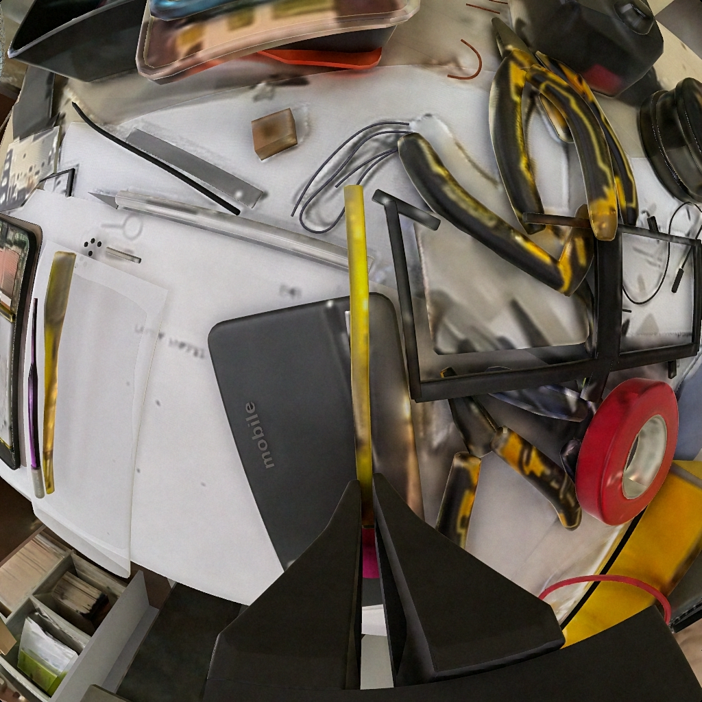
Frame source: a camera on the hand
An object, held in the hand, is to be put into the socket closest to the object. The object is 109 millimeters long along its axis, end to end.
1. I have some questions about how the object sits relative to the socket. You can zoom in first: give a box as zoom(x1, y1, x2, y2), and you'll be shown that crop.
zoom(310, 450, 410, 550)
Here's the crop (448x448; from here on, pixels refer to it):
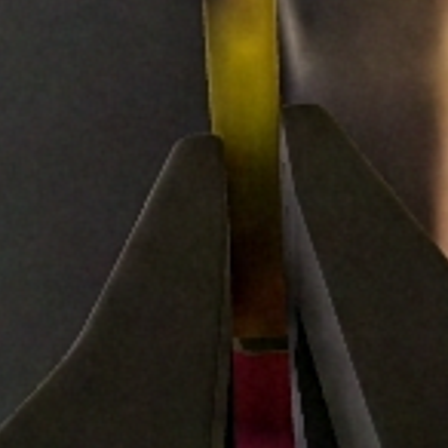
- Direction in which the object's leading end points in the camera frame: [0.05, 0.96, 0.27]
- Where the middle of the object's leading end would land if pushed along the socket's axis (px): [259, 333]
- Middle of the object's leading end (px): [258, 330]
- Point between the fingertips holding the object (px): [251, 182]
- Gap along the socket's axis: 0.3 mm
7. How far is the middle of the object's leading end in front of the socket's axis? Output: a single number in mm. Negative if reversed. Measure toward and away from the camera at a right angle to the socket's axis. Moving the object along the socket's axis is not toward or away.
-0.5
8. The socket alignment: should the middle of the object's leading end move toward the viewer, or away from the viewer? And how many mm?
0.5 mm toward
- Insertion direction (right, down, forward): [0.07, 0.98, 0.17]
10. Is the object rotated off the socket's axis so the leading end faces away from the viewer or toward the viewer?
Away
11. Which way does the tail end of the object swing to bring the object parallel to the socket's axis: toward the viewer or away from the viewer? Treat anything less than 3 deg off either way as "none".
Away
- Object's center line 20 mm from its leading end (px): [252, 138]
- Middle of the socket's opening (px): [278, 336]
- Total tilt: 6 deg
